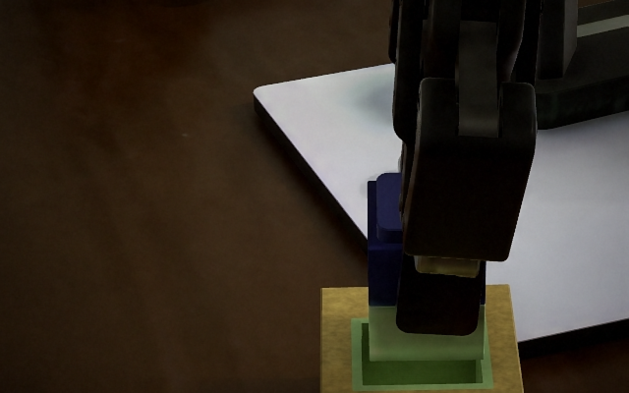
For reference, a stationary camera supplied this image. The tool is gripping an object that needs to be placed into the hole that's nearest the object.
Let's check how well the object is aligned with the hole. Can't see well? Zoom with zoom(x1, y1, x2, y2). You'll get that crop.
zoom(230, 133, 490, 393)
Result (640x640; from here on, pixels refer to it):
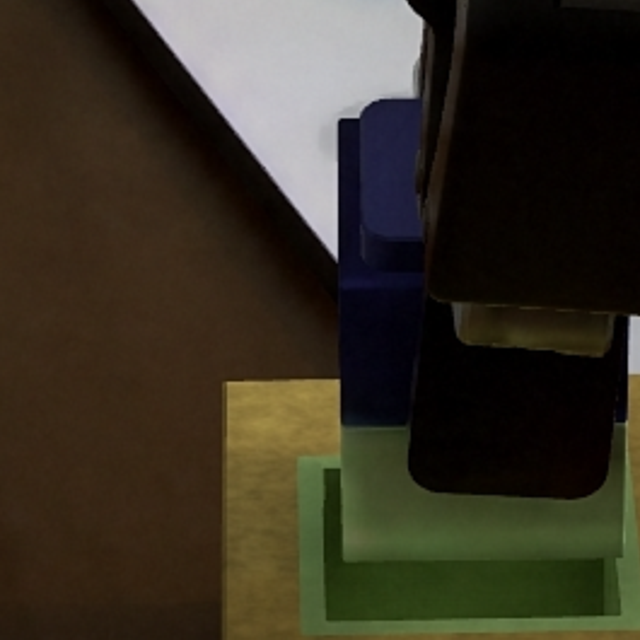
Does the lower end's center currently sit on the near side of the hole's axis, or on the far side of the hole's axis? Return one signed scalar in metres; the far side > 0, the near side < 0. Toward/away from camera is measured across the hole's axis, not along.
0.003
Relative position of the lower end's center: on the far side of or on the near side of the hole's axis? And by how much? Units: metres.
0.003 m to the far side
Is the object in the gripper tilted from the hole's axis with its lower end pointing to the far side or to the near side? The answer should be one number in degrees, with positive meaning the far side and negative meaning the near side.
8
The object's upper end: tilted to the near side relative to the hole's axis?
Yes
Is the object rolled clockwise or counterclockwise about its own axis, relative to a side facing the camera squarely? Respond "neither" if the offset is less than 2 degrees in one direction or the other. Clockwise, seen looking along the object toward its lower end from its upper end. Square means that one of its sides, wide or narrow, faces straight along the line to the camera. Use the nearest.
neither
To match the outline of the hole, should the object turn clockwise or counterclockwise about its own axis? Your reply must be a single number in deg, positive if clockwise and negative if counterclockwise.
-1
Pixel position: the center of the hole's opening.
(468,540)
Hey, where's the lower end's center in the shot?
(480,472)
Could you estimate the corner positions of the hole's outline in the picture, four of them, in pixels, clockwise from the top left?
(321,468), (605,462), (622,616), (325,621)
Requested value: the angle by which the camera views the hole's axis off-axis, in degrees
58
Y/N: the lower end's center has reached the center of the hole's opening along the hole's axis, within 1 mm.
No
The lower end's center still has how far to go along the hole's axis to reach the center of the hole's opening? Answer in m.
0.007 m
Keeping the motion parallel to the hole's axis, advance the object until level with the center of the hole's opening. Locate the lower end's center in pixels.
(480,527)
